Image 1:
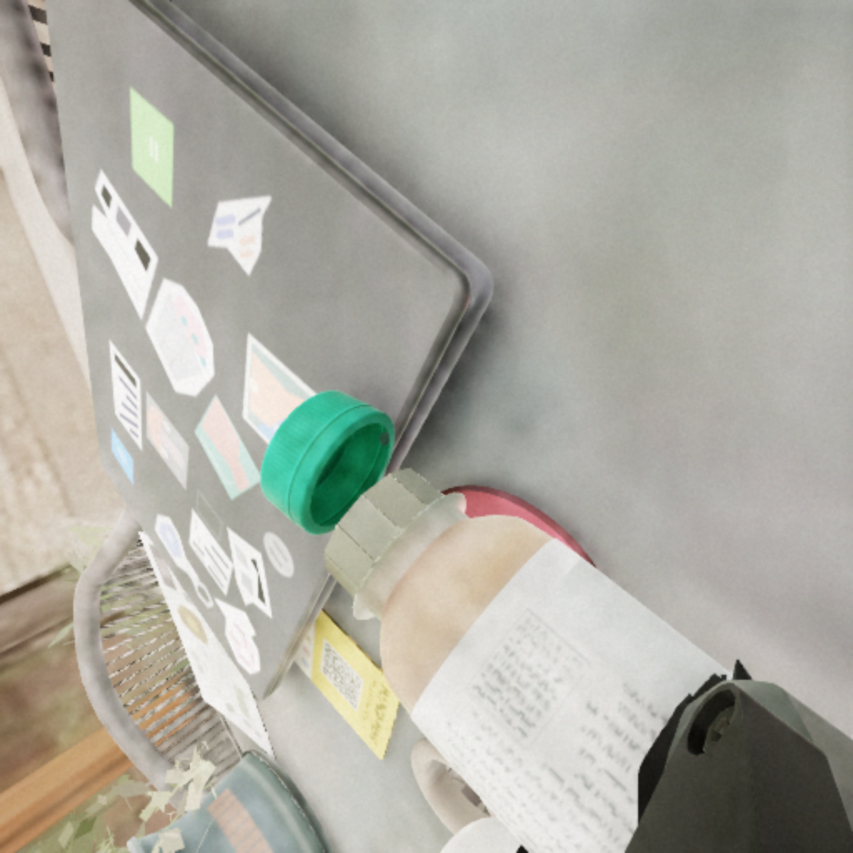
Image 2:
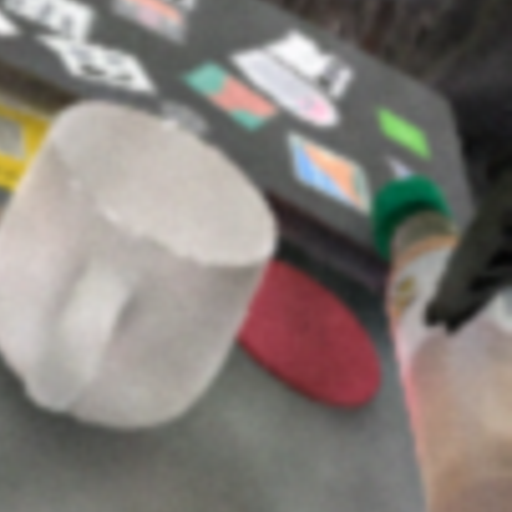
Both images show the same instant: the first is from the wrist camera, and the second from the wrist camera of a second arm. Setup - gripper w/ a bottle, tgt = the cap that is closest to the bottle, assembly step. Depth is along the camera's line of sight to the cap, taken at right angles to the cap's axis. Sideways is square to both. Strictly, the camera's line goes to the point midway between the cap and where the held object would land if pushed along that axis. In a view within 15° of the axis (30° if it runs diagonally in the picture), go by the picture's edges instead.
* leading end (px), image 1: (374, 520)
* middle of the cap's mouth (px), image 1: (352, 475)
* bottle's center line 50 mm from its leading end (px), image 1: (523, 657)
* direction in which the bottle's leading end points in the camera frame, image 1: [-0.72, -0.56, 0.41]
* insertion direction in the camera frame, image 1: [-0.81, -0.45, 0.37]
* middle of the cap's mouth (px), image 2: (414, 234)
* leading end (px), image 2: (427, 244)
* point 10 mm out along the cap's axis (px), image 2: (419, 250)
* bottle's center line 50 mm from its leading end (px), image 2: (449, 317)
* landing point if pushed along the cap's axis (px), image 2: (420, 221)
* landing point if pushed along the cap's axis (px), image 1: (333, 492)

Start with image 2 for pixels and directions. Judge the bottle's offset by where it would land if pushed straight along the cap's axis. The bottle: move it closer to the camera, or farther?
Farther

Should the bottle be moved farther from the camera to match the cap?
Yes

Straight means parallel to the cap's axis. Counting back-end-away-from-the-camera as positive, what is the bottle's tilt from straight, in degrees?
-7.8 degrees

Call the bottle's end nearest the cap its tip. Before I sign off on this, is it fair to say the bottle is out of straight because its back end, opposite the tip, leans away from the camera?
No

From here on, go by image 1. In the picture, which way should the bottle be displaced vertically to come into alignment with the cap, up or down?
Up

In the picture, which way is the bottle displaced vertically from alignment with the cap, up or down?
Down
